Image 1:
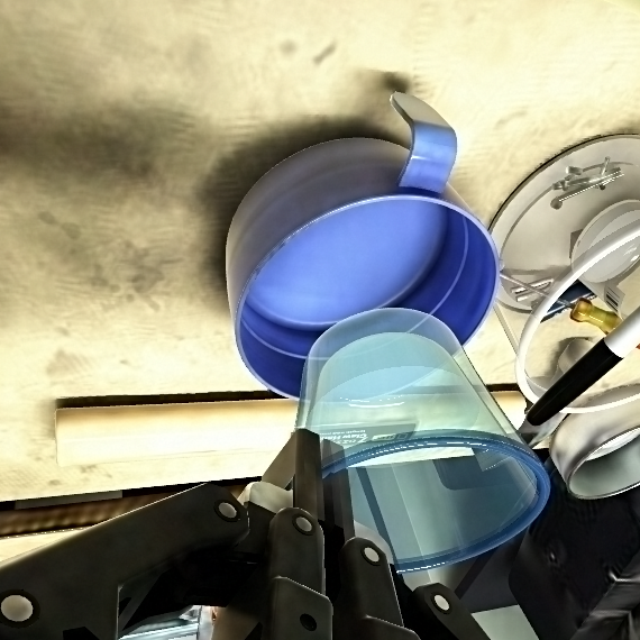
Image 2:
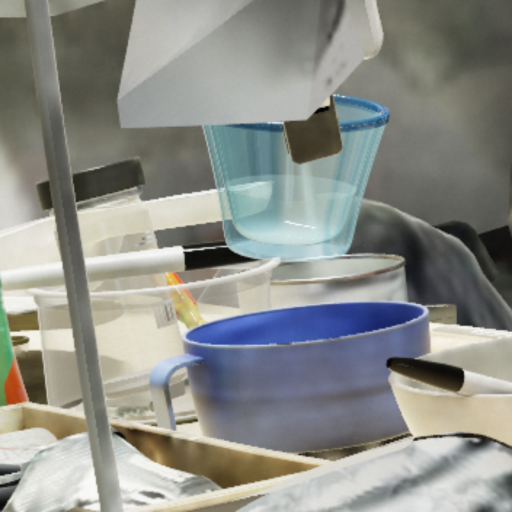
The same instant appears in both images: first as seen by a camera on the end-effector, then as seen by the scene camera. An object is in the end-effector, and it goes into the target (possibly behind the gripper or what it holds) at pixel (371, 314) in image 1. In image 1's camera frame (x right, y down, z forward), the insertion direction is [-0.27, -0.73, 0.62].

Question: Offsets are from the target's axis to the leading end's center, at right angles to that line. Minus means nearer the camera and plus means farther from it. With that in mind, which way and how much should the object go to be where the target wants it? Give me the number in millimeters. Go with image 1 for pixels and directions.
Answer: +15.0 mm
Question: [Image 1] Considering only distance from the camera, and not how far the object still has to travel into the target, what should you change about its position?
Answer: Move it farther from the camera
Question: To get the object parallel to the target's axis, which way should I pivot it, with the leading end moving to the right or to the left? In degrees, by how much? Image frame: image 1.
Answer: Left, 9.4°
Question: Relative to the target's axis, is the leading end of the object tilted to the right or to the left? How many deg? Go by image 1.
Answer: Right, 9.4°
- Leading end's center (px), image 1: (380, 357)
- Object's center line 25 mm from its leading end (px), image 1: (392, 416)
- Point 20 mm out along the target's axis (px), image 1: (387, 350)
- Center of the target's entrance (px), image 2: (304, 322)
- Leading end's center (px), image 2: (287, 250)
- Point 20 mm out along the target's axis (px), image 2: (299, 276)
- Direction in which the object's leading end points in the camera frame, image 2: [-0.03, 0.97, 0.25]
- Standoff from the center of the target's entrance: 33.9 mm
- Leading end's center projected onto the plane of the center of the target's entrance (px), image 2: (296, 329)
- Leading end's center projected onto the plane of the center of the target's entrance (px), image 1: (352, 293)
